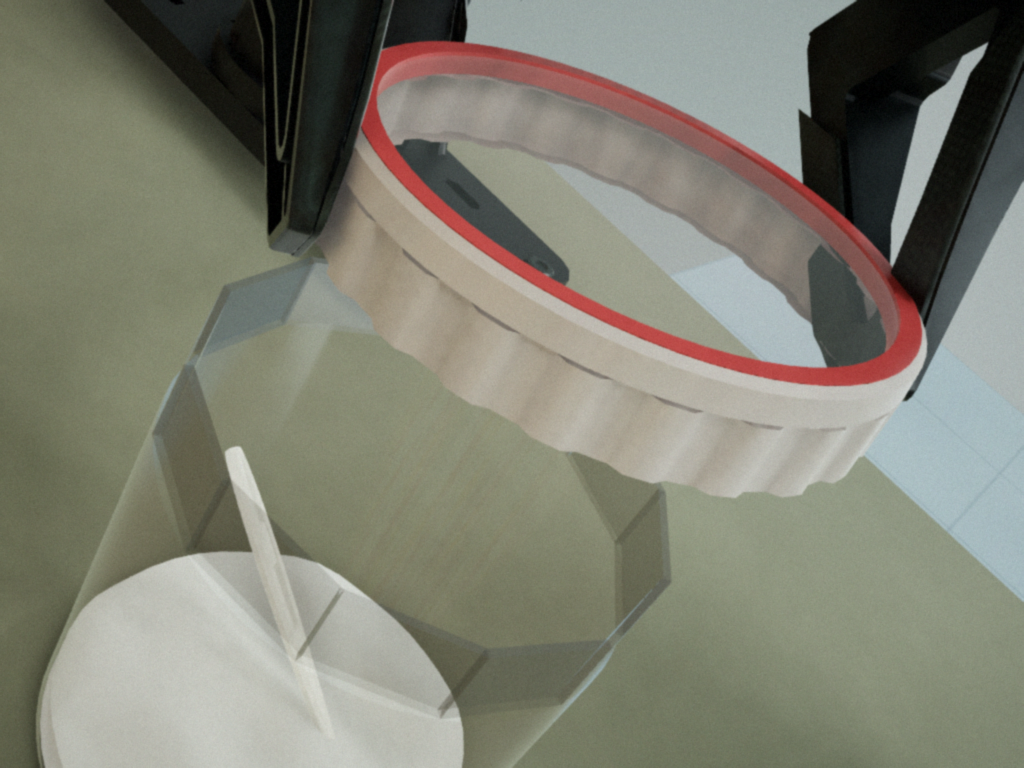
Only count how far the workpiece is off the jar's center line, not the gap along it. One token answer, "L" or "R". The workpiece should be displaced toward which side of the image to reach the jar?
L
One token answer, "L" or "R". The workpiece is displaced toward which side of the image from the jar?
R
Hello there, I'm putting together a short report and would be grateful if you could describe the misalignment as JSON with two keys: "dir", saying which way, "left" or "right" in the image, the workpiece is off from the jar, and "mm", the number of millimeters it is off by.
{"dir": "right", "mm": 6.1}
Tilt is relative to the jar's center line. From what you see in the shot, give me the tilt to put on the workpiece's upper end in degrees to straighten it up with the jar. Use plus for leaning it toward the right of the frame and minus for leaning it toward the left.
7°
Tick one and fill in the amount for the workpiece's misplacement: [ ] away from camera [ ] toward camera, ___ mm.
Away from camera, 10.2 mm
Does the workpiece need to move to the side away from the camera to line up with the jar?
No
